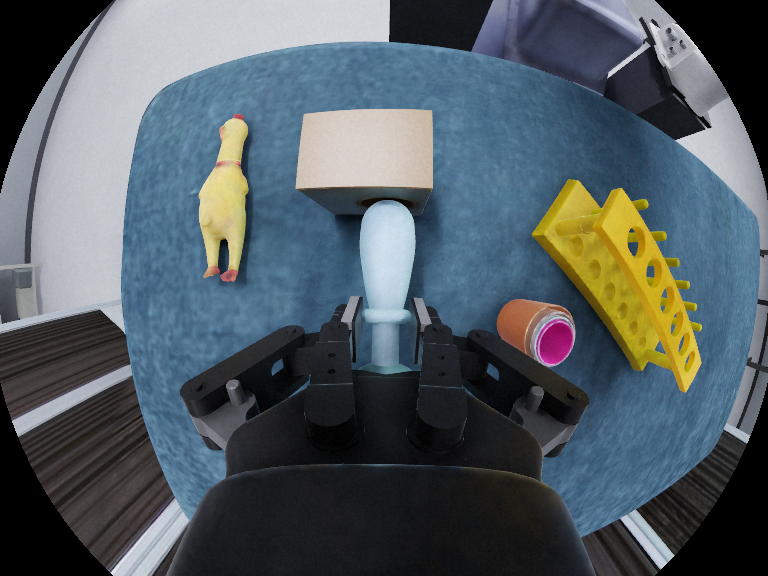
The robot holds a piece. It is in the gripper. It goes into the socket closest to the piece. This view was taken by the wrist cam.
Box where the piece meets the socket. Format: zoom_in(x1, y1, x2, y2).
zoom_in(230, 150, 500, 420)
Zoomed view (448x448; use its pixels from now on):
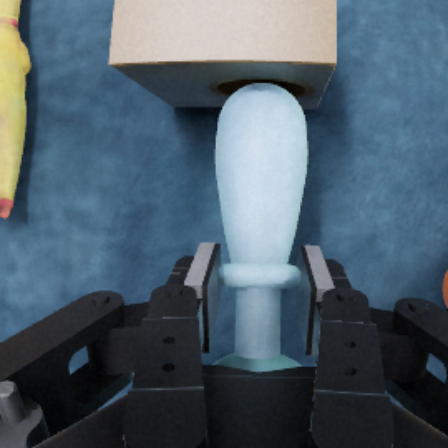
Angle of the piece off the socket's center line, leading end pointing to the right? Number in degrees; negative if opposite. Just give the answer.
-1
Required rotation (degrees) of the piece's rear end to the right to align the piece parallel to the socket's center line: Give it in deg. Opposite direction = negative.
-1
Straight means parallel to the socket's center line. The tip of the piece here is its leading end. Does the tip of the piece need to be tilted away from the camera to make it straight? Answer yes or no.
no
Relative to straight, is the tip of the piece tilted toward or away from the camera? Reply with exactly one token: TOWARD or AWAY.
AWAY
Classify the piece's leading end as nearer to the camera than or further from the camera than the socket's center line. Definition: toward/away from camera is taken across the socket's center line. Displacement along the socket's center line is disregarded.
Nearer
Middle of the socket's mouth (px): [261, 89]
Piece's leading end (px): [262, 86]
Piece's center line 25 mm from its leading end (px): [261, 153]
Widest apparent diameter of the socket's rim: 90 px
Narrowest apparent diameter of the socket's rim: 18 px
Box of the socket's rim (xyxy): [216, 79, 306, 98]
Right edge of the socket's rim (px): [306, 91]
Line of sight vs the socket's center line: 78°
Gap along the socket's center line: 1.5 mm
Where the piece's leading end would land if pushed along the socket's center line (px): [262, 82]
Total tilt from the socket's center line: 12°
